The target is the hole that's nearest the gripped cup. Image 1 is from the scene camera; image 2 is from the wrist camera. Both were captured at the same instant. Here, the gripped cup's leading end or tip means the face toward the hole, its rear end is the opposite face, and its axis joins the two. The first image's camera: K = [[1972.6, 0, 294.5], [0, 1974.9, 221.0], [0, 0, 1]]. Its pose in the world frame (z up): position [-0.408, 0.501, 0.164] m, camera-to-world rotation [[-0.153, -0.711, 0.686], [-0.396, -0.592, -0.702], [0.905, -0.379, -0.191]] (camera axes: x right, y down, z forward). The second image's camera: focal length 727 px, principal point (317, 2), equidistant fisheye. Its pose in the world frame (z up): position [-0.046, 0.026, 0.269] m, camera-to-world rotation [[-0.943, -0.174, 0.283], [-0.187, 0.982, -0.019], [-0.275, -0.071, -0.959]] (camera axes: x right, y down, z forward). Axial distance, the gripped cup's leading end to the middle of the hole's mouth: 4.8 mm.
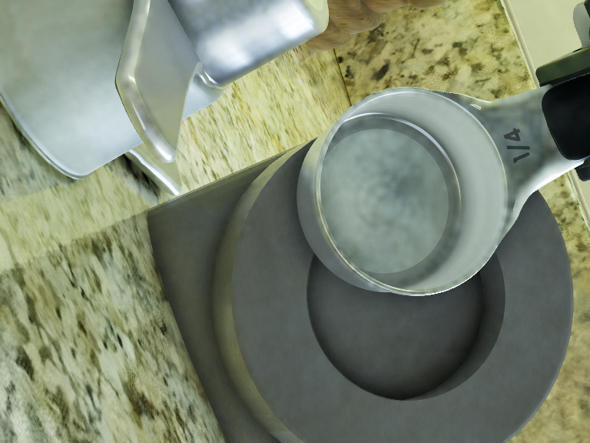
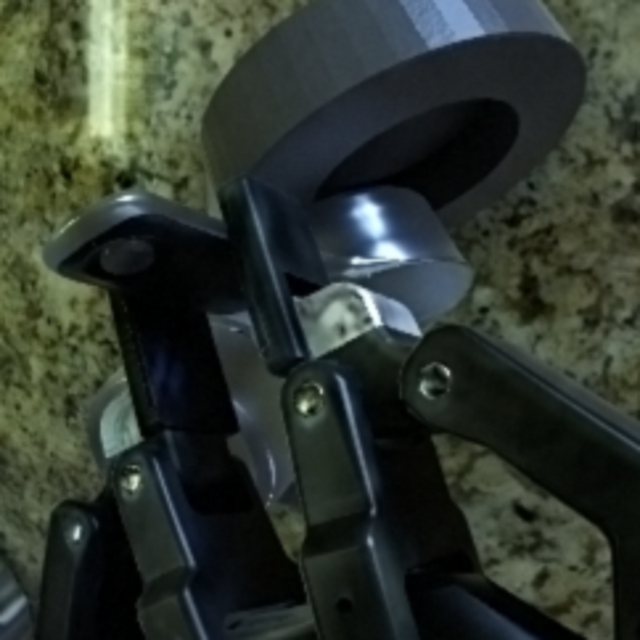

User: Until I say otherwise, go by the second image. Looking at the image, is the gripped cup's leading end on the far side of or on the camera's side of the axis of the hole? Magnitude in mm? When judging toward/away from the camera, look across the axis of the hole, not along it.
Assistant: 6.6 mm to the far side
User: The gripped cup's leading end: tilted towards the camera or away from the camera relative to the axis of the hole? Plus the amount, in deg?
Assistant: 3.3° away
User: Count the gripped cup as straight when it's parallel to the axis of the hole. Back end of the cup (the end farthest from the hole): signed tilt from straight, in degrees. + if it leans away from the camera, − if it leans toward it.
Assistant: -3.3°
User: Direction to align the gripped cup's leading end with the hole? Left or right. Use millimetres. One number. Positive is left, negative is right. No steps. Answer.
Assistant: -28.2
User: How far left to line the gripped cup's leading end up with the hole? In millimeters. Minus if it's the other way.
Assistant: -28.2
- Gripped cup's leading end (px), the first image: (380, 201)
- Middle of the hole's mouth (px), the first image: (407, 294)
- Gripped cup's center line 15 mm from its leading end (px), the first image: (400, 195)
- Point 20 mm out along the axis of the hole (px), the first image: (430, 290)
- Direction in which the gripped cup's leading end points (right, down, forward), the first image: [-0.33, 0.11, 0.94]
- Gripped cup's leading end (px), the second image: (336, 240)
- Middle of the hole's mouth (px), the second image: (419, 173)
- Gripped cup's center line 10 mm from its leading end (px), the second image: (349, 270)
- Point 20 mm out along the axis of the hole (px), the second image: (451, 234)
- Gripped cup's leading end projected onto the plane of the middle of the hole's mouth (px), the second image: (330, 226)
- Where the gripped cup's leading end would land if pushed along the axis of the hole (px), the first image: (375, 202)
